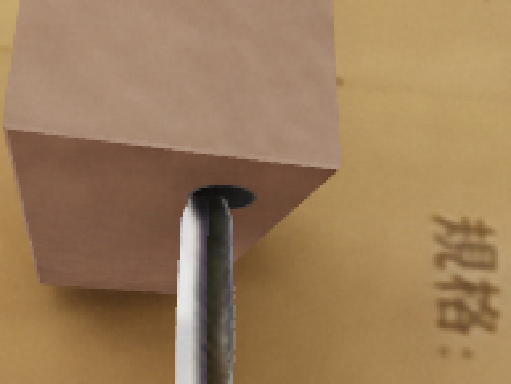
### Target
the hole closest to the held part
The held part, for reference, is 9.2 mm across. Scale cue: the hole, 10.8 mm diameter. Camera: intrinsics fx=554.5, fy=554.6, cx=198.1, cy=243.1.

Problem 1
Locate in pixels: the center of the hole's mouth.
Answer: (222, 198)

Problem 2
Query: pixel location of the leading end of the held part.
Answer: (207, 195)

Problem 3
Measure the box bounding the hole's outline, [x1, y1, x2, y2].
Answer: [190, 185, 253, 209]

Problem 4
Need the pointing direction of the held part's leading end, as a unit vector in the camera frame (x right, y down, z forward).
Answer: [0.02, -0.99, 0.10]

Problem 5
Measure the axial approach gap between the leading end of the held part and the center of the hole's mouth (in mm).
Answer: 1.3

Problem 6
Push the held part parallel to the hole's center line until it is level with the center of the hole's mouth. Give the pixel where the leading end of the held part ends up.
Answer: (207, 188)

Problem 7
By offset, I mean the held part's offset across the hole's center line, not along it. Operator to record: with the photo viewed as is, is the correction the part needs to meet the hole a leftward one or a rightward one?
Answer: Rightward

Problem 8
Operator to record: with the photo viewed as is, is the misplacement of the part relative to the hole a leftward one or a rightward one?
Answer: Leftward

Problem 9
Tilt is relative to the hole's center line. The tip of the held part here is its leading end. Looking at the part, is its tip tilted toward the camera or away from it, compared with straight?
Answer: toward

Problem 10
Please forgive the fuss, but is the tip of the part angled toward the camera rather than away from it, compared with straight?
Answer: Yes

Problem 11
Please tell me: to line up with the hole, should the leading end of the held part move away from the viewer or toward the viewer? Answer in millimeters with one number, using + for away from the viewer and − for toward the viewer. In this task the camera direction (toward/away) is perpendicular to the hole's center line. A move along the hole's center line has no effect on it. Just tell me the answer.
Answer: +4.4

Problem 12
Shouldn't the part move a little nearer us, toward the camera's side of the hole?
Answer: No

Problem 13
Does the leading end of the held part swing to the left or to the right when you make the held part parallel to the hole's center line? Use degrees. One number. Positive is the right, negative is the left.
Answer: 0
